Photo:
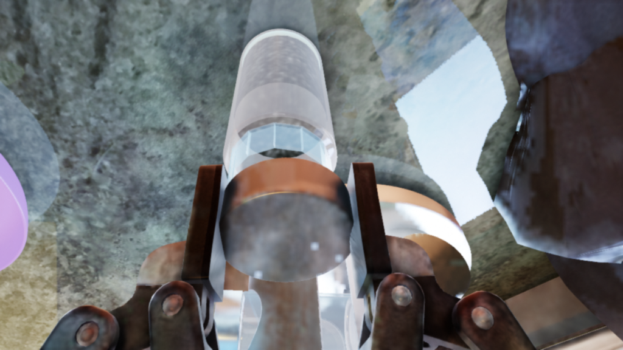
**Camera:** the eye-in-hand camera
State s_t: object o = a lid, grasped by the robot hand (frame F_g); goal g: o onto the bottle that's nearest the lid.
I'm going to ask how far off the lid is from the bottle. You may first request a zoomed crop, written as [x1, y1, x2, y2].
[210, 60, 450, 300]
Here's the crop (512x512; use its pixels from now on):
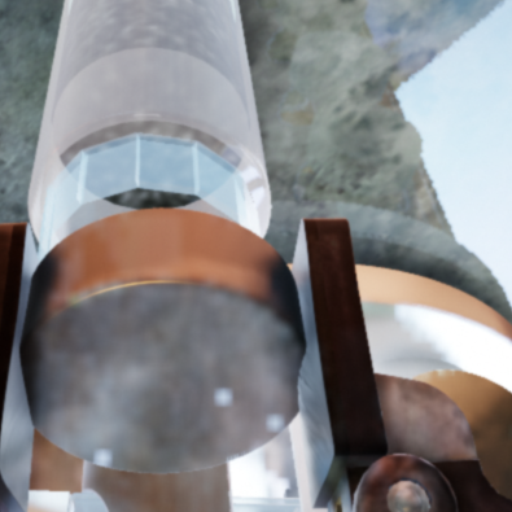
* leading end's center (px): [163, 313]
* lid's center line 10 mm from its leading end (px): [164, 360]
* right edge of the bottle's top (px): [262, 270]
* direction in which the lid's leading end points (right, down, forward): [-0.06, -0.65, 0.76]
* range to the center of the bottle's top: 13.1 cm
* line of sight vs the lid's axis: 45.0°

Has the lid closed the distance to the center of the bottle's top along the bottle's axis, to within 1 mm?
no
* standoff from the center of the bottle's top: 0.72 cm
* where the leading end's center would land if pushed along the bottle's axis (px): [163, 280]

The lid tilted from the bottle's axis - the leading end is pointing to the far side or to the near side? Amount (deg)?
far side, 2.0°

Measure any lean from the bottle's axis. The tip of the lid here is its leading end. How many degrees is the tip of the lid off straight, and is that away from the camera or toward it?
2.0°, away from the camera

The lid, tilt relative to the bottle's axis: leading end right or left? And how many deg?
left, 0.1°

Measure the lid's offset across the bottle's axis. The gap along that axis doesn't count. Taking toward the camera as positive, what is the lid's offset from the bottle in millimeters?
-2.4 mm

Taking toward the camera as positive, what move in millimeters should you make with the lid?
2.4 mm
